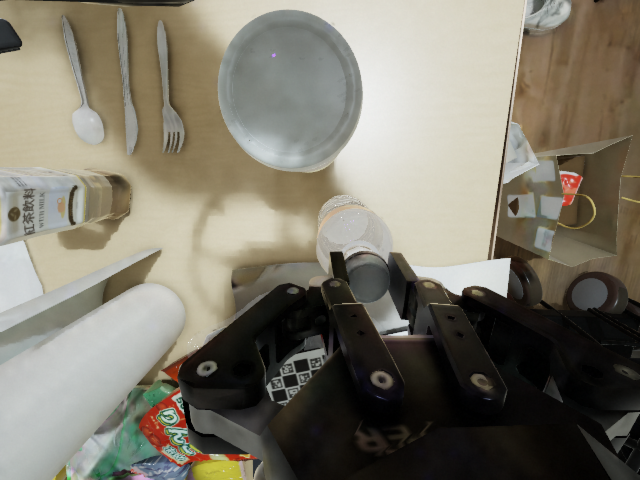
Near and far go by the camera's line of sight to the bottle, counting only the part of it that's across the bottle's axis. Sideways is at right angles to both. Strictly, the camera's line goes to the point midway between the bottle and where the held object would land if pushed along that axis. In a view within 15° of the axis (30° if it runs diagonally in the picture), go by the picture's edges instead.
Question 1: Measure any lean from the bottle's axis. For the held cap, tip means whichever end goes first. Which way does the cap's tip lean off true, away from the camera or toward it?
Toward

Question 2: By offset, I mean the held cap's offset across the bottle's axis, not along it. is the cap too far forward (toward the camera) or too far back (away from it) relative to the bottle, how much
too far forward, 5.0 mm
